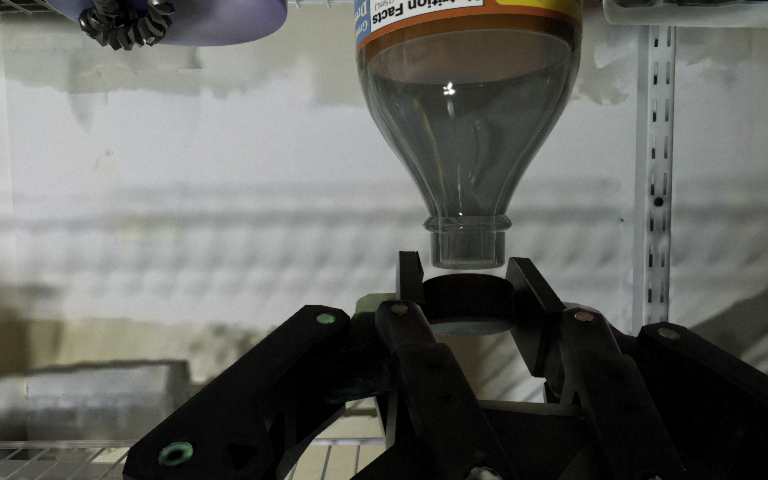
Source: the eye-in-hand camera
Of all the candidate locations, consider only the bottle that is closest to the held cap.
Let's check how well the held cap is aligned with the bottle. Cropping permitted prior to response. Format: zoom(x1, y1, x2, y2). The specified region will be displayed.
zoom(380, 220, 530, 370)
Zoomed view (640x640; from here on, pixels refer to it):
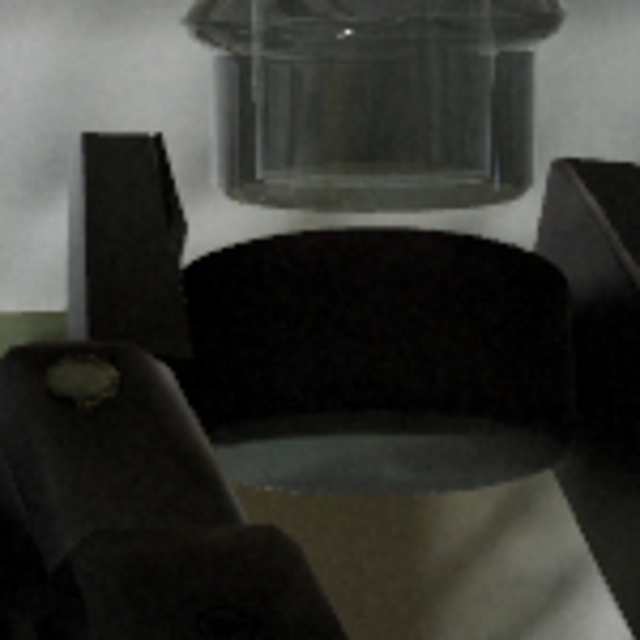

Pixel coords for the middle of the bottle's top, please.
[370, 195]

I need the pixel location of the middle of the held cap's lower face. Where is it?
[365, 291]

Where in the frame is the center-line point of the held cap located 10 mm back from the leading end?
[369, 420]

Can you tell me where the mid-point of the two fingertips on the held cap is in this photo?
[343, 256]

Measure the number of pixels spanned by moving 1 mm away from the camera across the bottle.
1.5

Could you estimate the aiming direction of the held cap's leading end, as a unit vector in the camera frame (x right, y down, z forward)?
[0.04, -0.92, 0.39]

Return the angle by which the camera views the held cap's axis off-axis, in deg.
72 degrees

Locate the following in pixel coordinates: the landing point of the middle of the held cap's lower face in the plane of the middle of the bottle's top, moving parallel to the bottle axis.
[365, 199]

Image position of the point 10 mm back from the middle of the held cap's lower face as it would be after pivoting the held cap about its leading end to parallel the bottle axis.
[365, 420]

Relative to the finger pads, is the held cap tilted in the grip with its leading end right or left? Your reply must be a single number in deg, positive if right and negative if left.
0

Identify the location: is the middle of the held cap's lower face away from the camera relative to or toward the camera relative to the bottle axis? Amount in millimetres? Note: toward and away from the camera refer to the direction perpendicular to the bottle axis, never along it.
Can't tell exactly from this view: somewhere between 5 mm toward and 7 mm away. I'd look again from closer, or from another side.

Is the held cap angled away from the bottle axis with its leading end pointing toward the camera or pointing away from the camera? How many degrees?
away, 27 degrees

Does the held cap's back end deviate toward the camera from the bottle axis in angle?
yes

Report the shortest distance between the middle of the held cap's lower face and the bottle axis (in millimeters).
3 mm
